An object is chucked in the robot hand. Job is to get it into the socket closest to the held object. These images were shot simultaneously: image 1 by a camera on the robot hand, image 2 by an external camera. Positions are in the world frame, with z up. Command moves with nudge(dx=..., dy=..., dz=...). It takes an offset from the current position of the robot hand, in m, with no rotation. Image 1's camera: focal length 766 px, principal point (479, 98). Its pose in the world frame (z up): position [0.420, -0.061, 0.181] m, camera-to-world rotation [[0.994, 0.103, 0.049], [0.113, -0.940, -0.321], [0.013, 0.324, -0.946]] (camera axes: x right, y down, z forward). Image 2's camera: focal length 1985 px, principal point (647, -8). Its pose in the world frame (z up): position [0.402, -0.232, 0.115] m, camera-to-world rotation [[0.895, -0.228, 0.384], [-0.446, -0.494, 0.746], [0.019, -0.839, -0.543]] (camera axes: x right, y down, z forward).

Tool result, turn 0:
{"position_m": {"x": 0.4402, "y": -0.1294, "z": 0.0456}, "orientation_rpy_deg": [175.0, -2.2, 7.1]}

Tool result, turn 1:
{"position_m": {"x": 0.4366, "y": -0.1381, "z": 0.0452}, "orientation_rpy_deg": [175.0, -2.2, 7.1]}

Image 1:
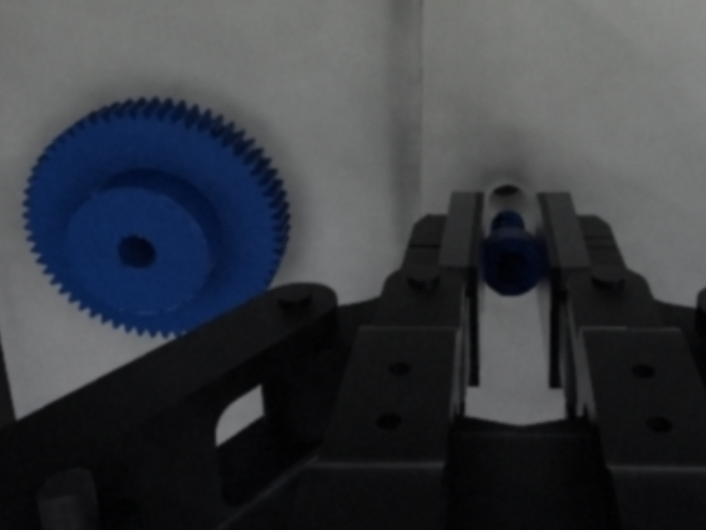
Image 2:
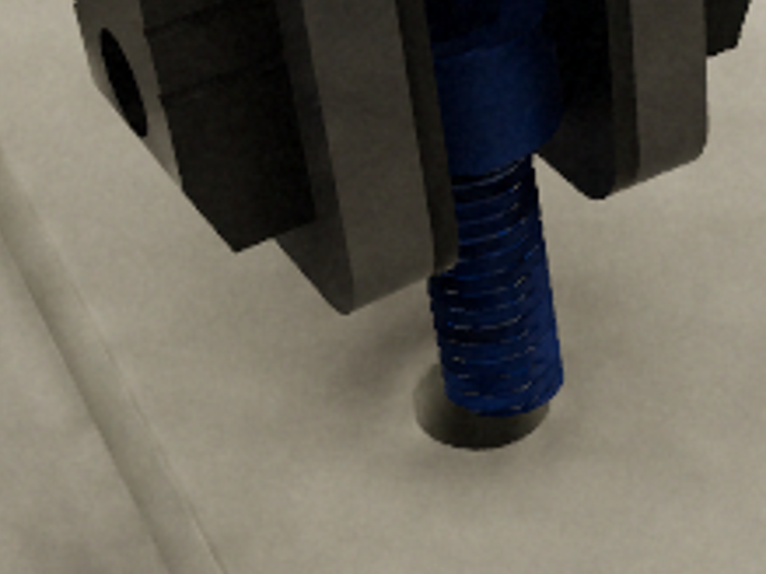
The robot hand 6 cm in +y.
nudge(dx=0.0000, dy=0.0600, dz=0.0000)
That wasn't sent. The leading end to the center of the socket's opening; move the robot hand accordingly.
nudge(dx=-0.0003, dy=0.0037, dz=-0.0043)
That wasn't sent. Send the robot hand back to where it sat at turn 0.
nudge(dx=0.0036, dy=0.0087, dz=0.0004)
